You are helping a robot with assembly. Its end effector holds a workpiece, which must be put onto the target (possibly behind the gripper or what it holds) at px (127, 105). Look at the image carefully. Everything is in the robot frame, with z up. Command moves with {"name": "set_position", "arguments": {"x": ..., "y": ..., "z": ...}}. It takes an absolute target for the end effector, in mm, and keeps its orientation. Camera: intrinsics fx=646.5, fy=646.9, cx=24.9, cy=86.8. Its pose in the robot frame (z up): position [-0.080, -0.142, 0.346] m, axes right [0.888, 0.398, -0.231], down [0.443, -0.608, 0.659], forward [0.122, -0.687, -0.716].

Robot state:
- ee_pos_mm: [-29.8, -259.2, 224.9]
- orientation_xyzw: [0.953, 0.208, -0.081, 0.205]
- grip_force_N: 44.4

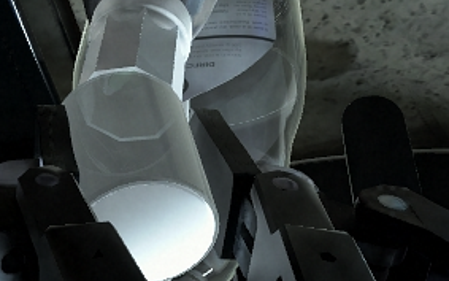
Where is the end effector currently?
[-29.8, -259.2, 224.9]
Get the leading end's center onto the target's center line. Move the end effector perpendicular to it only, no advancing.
{"name": "set_position", "arguments": {"x": -28.3, "y": -259.9, "z": 224.9}}
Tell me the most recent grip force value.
44.4 N
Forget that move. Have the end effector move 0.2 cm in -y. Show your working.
Now at [-29.8, -259.2, 224.9]
Move by [0.0, -2.0, 0.0]
x: -29.8 + 0.0 = -29.8
y: -259.2 - 2.0 = -261.2
z: 224.9 + 0.0 = 224.9
So: {"name": "set_position", "arguments": {"x": -29.8, "y": -261.2, "z": 224.9}}
